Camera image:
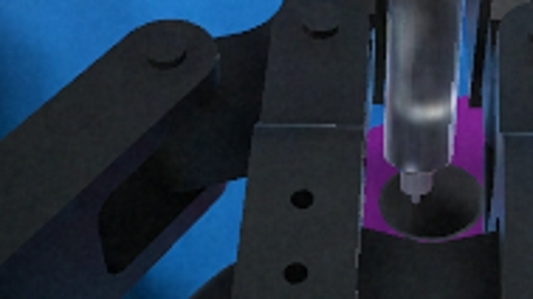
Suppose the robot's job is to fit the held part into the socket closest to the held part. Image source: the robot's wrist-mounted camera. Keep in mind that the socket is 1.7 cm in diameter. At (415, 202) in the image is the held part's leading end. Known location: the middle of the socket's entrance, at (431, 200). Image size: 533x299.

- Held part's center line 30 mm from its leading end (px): (424, 49)
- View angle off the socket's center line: 43°
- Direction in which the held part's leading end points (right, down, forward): [-0.07, 0.90, 0.42]
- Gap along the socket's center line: 1.8 mm
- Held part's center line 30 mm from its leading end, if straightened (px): (411, 71)
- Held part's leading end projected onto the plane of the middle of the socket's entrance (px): (415, 209)

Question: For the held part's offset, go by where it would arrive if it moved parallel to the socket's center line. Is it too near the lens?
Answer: Yes

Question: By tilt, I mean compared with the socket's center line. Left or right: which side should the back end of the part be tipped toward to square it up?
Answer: Left

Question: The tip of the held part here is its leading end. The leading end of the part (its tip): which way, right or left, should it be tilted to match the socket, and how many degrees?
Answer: Right, 4°

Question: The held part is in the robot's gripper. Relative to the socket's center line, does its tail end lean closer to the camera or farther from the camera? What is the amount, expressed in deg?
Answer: Farther, 12°

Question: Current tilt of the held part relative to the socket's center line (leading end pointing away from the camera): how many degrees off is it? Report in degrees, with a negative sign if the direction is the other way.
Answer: -12
